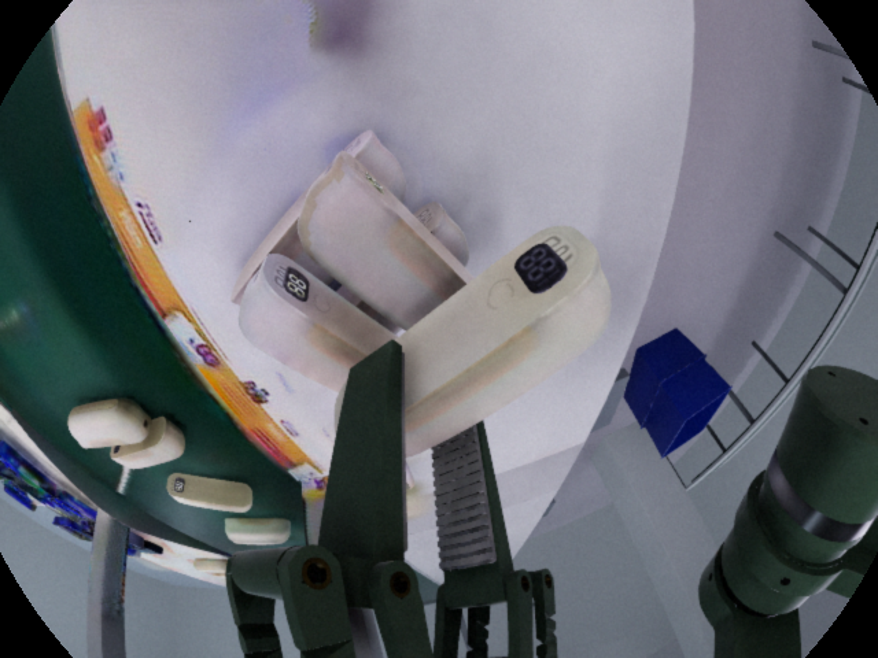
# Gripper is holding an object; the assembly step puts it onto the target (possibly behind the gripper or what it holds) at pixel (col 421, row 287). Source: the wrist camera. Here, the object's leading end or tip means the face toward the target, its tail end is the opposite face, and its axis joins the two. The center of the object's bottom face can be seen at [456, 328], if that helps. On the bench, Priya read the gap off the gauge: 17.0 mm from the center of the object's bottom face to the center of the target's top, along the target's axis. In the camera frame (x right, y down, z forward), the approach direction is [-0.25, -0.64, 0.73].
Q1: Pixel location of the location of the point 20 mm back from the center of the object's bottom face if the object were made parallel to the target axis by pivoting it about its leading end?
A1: [472, 365]
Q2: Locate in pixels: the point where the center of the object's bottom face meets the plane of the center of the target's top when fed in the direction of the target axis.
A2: [444, 302]
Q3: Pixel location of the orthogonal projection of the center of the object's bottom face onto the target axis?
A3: [431, 312]
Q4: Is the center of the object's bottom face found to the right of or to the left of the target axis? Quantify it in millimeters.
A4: 6.6 mm right
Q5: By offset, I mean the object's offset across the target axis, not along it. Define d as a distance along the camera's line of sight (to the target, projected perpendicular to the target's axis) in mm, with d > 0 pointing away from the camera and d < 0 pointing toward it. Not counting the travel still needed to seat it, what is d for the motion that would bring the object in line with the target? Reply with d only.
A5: -12.2
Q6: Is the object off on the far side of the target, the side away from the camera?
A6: Yes
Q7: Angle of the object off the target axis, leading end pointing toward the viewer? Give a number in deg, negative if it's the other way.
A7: -1
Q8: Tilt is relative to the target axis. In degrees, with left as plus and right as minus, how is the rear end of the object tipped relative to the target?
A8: +3°
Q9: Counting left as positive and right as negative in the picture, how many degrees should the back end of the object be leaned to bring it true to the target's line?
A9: -3°
